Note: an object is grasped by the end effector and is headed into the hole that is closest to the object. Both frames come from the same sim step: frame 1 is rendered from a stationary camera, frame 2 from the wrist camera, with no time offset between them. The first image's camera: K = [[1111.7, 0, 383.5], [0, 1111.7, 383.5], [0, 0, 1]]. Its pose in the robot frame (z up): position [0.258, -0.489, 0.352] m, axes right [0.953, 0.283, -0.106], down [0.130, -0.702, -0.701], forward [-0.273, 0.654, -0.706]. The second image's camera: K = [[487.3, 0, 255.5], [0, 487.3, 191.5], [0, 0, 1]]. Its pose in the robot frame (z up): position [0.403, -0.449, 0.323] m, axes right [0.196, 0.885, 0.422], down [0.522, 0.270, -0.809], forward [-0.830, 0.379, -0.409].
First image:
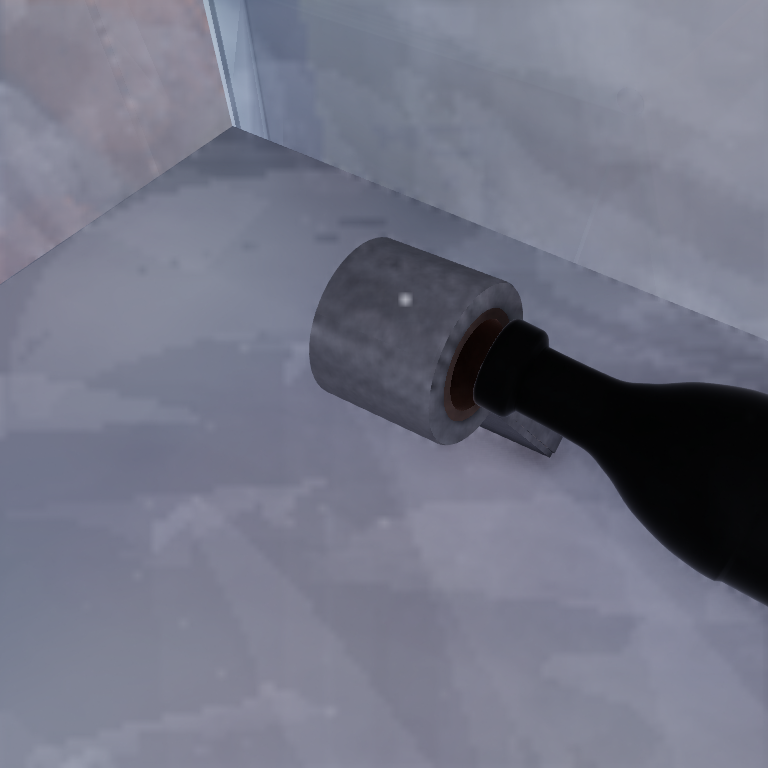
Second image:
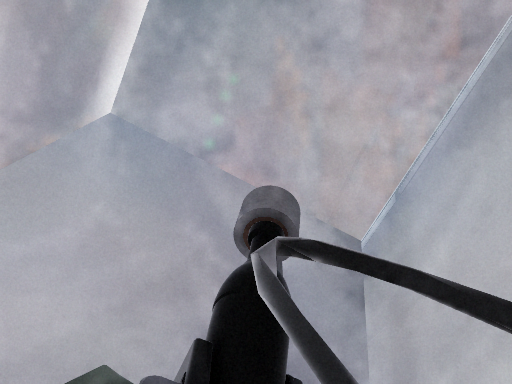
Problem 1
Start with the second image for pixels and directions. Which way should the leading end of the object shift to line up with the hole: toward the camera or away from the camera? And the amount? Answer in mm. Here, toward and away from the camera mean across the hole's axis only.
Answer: 5 mm away
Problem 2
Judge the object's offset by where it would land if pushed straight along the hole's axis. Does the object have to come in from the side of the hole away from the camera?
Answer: No
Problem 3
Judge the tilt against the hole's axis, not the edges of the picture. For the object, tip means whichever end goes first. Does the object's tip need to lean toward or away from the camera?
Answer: It needs to lean away from the camera.
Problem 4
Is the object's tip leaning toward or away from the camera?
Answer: It's leaning toward the camera.
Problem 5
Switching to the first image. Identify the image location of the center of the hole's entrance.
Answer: (477,365)
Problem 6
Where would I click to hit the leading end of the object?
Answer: (493,359)
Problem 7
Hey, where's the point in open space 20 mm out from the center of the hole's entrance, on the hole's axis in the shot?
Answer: (574,405)
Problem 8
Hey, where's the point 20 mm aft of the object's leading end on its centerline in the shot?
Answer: (595,411)
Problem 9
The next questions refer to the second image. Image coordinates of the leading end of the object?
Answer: (266,233)
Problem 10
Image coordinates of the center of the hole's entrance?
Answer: (265,236)
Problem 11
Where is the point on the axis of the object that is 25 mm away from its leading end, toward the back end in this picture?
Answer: (260,271)
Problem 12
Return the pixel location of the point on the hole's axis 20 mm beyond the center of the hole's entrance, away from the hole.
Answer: (261,258)
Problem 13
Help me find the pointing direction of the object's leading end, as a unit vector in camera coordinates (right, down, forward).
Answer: [0.14, -0.59, 0.80]
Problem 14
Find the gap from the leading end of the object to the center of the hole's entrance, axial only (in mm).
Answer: 4
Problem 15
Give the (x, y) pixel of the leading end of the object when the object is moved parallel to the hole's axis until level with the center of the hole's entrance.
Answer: (267,229)
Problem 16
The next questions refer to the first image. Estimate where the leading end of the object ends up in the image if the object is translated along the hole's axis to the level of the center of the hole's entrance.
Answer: (473,351)
